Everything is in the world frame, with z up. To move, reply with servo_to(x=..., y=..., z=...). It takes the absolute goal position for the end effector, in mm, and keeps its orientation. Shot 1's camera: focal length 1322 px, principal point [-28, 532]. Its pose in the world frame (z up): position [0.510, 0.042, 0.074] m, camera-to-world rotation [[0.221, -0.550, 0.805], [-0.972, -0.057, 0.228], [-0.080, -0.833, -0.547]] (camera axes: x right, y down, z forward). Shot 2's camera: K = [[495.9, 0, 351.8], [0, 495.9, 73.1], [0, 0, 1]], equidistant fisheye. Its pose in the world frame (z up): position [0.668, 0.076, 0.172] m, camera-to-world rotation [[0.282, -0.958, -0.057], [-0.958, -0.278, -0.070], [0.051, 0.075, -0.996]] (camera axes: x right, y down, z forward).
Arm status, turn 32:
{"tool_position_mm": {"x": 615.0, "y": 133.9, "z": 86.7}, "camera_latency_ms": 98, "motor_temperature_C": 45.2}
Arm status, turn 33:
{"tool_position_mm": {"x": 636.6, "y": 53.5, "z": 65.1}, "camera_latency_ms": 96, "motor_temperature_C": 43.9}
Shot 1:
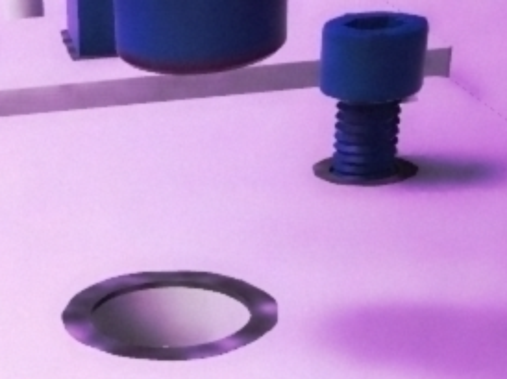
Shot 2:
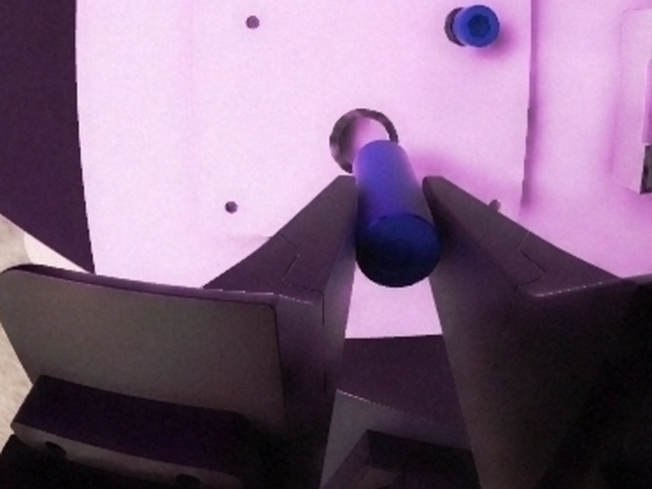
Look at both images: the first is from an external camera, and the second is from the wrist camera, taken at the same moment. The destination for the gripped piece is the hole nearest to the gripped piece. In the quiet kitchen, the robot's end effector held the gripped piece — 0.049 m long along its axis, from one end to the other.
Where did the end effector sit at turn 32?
{"x": 615.0, "y": 133.9, "z": 86.7}

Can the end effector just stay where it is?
servo_to(x=636.6, y=53.5, z=65.1)

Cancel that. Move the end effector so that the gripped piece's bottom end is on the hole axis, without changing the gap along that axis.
servo_to(x=636.6, y=56.3, z=65.1)
